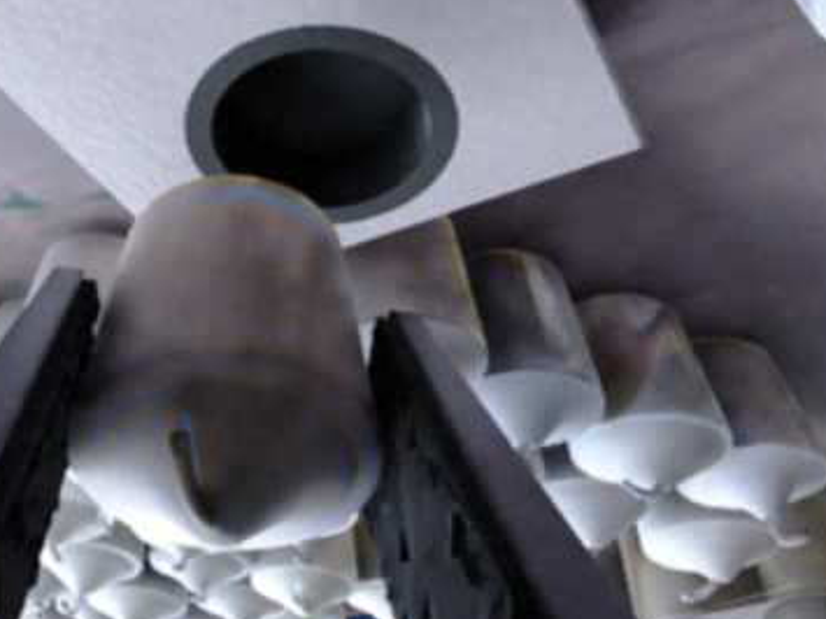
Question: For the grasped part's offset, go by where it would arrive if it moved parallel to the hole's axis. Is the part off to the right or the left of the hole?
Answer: It's off to the left.
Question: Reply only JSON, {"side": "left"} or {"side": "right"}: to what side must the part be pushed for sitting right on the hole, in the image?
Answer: {"side": "right"}
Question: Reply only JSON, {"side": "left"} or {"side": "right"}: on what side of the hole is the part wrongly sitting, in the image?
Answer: {"side": "left"}
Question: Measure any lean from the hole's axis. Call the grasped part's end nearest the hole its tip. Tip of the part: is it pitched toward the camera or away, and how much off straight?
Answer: Away, 8.6°
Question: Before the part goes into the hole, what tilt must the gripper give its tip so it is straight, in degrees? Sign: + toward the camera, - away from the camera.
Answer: +8.6°
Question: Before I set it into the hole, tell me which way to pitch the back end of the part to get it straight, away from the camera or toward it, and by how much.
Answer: Away from the camera by 8.6°
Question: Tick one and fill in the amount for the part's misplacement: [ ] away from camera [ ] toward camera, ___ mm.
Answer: Away from camera, 1.2 mm
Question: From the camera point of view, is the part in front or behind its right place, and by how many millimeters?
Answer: Behind, 1.2 mm
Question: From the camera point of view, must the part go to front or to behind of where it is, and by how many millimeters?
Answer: To front, 1.2 mm
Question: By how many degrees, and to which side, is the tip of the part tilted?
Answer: 1.7° to the left
